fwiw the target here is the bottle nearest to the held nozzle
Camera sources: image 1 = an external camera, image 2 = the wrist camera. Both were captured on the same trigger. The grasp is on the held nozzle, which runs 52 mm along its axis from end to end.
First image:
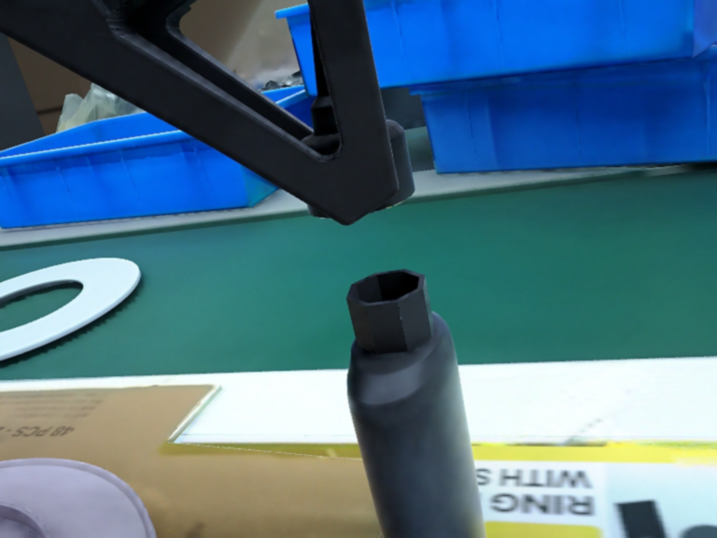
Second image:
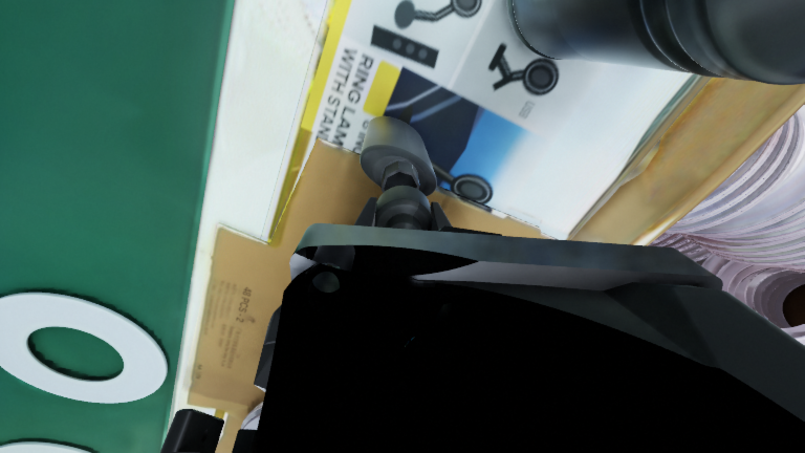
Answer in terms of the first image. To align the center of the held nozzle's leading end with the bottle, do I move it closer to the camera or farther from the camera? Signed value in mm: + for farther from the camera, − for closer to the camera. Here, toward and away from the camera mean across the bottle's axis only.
0.5
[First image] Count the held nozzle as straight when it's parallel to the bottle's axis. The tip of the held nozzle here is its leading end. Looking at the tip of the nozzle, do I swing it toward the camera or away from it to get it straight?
Away
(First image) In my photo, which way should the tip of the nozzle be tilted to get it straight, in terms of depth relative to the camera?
Away from the camera
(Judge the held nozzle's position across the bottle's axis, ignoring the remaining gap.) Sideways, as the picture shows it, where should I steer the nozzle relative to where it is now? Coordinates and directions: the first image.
Further right
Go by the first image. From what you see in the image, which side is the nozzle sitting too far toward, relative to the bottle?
The left
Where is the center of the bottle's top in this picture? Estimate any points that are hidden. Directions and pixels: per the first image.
(385, 286)
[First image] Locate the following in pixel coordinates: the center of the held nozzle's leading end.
(361, 200)
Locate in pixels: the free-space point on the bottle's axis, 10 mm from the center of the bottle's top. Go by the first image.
(378, 250)
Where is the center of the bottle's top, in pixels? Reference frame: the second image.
(400, 187)
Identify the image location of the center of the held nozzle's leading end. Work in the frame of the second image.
(402, 210)
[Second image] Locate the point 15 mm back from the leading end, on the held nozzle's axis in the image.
(403, 226)
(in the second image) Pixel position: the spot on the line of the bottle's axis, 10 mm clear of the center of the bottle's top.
(401, 195)
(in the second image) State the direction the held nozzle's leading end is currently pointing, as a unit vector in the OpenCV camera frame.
[-0.01, -0.51, 0.86]
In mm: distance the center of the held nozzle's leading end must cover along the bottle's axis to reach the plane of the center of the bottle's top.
23.5 mm
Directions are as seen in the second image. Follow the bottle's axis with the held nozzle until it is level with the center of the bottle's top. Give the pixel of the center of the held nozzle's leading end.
(401, 190)
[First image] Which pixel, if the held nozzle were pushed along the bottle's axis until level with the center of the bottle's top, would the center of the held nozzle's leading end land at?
(380, 288)
